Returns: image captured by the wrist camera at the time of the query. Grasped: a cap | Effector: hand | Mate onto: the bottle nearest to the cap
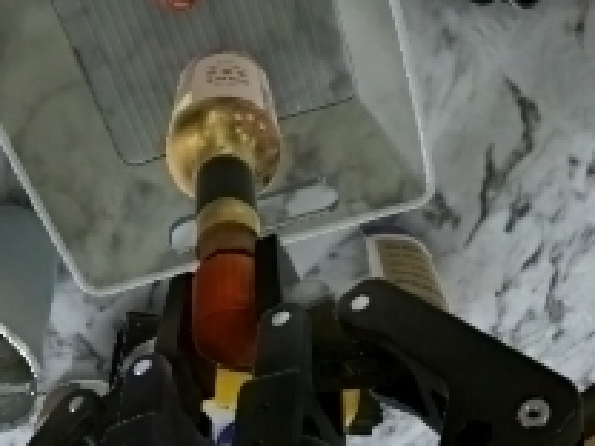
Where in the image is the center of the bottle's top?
[230, 272]
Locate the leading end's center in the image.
[232, 284]
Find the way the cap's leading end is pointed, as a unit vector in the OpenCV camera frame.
[0.01, -0.59, 0.81]
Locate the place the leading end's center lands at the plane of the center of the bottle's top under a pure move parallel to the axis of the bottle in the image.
[231, 280]
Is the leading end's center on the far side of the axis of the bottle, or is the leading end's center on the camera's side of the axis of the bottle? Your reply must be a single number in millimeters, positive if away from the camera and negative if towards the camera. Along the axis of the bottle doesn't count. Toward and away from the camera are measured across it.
2.9
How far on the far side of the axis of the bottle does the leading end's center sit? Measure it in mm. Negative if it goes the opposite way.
2.9
